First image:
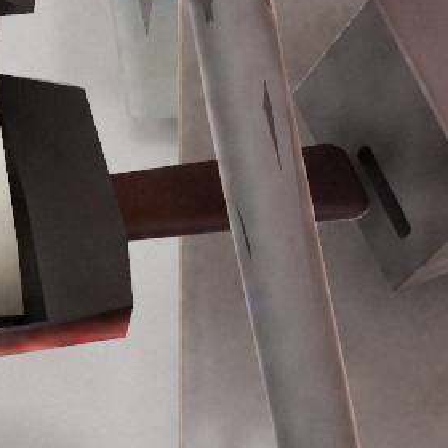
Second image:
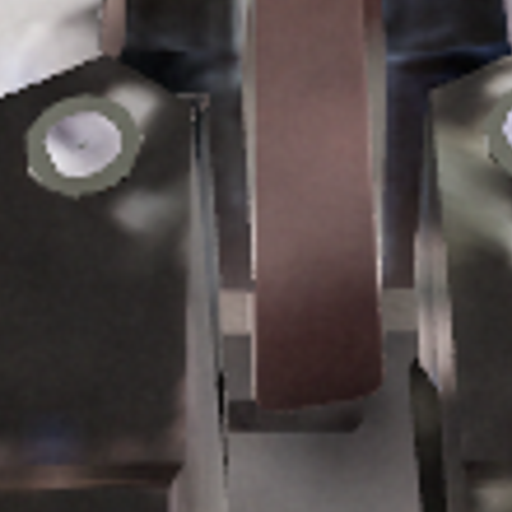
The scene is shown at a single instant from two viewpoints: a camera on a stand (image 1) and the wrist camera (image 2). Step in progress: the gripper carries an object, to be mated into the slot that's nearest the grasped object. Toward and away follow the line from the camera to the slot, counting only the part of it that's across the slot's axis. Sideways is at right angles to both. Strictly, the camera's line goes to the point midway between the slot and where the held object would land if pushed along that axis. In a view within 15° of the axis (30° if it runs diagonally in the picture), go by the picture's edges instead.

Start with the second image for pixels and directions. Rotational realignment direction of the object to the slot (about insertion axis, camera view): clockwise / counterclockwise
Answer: clockwise
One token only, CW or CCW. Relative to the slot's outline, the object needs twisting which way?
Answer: CW
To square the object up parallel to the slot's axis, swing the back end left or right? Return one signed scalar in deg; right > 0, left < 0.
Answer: -11
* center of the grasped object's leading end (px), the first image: (357, 178)
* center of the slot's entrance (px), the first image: (383, 191)
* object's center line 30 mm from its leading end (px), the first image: (169, 201)
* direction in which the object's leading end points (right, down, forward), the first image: [0.91, -0.14, 0.39]
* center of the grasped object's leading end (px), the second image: (318, 398)
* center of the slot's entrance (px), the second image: (292, 415)
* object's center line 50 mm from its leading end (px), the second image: (307, 105)
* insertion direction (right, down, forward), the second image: [0.31, 0.49, 0.81]
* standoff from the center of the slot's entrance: 2.6 mm
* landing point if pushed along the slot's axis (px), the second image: (324, 409)
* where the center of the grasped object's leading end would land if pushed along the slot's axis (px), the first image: (371, 174)
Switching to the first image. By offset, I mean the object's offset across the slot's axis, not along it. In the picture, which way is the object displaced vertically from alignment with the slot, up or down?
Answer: Up
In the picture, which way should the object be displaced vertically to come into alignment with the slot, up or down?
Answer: Down
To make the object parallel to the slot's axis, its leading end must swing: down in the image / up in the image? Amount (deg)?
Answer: up, 10°
